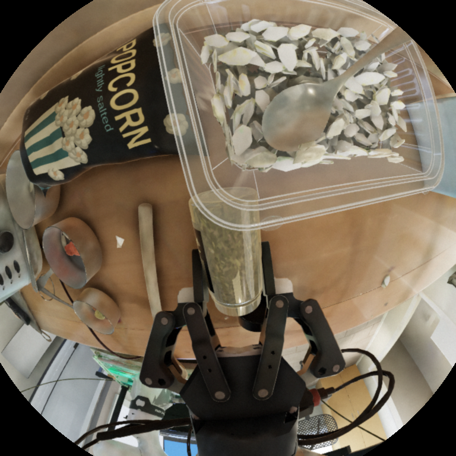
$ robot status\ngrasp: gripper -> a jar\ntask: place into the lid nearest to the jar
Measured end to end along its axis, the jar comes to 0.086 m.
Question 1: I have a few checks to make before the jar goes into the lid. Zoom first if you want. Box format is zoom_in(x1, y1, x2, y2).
zoom_in(140, 210, 300, 370)
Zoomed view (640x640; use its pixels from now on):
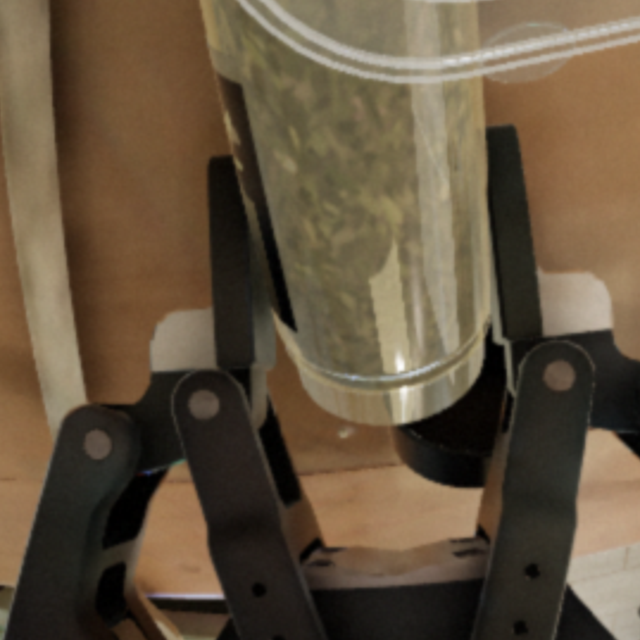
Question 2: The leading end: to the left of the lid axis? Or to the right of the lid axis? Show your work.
Leading end at (390, 354), lid at (482, 380)
Gap along the axis ≈ 16.1 mm
Pushed straight in, it lands at (398, 407)
Its miss has a component of 86.6 px to the left
Scale that way ≈ 4.56 px/mm
Offset = 86.6 / 4.56 = 19.0 mm
=> Left
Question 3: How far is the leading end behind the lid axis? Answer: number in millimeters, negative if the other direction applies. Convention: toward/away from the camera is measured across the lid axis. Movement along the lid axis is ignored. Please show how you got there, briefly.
Leading end at (390, 354), lid at (482, 380)
Gap along the axis ≈ 16.1 mm
Pushed straight in, it lands at (398, 407)
Its miss has a component of 19.1 px toward the viewer
Scale that way ≈ 3.13 px/mm
Offset = 19.1 / 3.13 = 6.1 mm
=> -6.1
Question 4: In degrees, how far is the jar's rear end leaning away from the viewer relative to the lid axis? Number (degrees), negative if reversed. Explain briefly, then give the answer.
Leading end at (390, 354)
50 mm back along its center line: (359, 143)
If it were straight, that would be at (360, 135)
The difference has a component of 7.8 px toward the viewer
At about 2.49 px/mm, that's 7.8 / 2.49 = 3.1 mm
Its rear end leans asin(3.1 / 50) = 4° that way, so its leading end points away from the viewer
=> -4
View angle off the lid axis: 46°
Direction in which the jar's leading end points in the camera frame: [0.13, 0.91, 0.39]
